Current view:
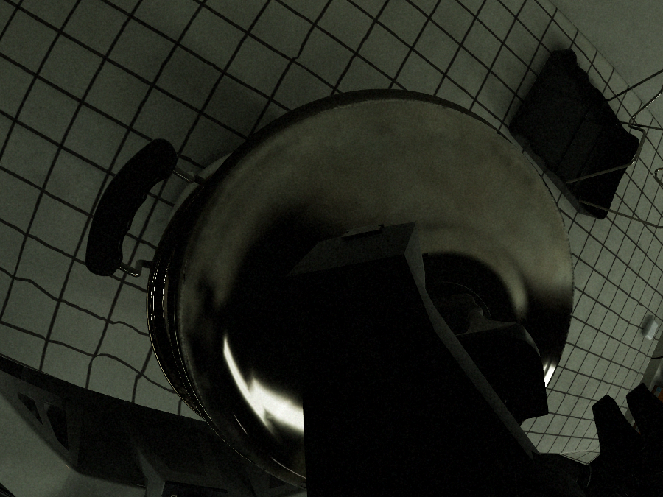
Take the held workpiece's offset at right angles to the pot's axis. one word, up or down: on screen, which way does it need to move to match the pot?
down

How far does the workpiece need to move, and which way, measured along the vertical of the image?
29.9 mm toward the bottom

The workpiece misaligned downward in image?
No

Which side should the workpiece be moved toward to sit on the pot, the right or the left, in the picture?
left

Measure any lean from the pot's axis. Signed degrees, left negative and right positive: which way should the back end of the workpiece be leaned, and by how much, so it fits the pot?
+7°

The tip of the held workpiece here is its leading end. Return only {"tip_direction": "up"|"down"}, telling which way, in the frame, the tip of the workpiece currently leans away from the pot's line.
{"tip_direction": "down"}
